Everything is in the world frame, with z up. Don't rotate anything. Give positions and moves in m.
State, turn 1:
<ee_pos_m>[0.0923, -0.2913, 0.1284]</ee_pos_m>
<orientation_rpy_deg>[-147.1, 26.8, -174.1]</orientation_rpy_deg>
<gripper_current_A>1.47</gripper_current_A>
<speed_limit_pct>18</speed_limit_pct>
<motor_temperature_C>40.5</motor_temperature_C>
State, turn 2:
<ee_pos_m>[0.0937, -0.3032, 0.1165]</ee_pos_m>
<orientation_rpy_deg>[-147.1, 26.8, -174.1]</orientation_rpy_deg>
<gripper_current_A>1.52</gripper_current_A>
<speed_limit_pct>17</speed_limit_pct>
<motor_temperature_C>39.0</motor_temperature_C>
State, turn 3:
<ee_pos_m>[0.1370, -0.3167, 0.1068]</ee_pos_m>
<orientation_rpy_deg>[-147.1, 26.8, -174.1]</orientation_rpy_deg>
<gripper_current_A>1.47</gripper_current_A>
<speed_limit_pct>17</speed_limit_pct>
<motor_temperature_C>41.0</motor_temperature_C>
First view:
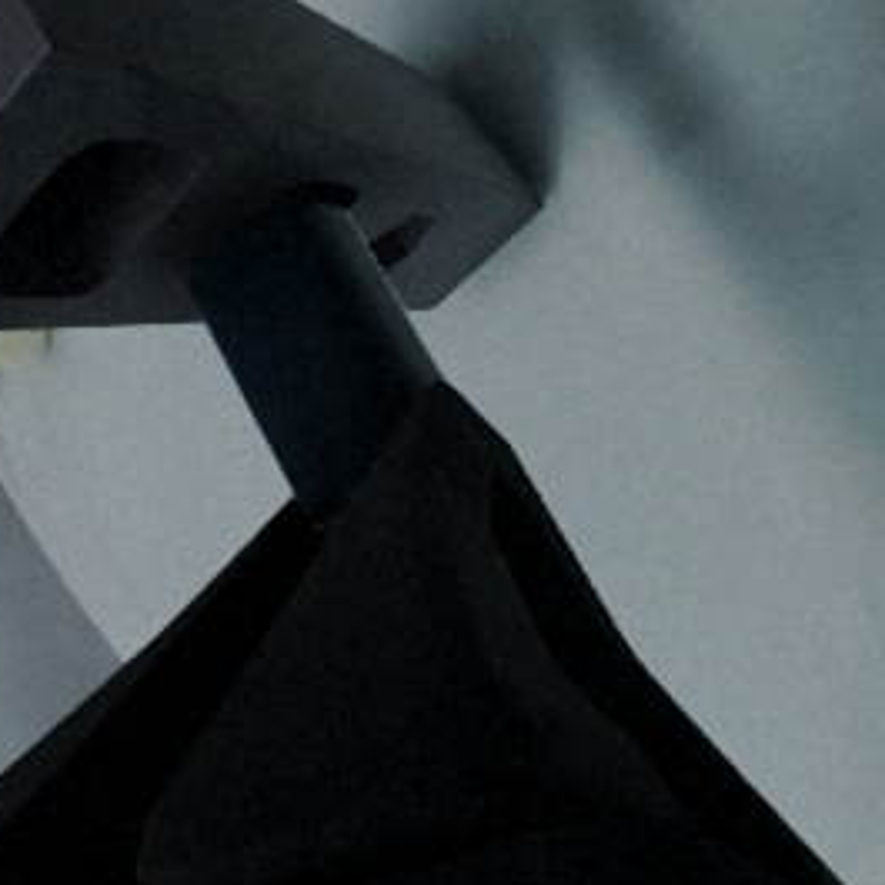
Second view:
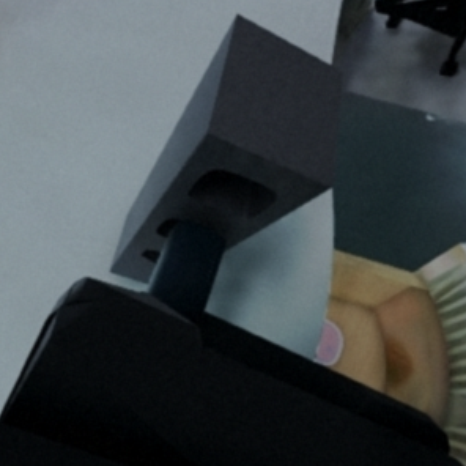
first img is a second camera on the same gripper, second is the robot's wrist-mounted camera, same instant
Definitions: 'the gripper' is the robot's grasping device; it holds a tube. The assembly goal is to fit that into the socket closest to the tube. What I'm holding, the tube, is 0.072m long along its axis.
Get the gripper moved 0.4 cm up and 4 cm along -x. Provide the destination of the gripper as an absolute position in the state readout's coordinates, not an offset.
[0.0970, -0.3167, 0.1108]
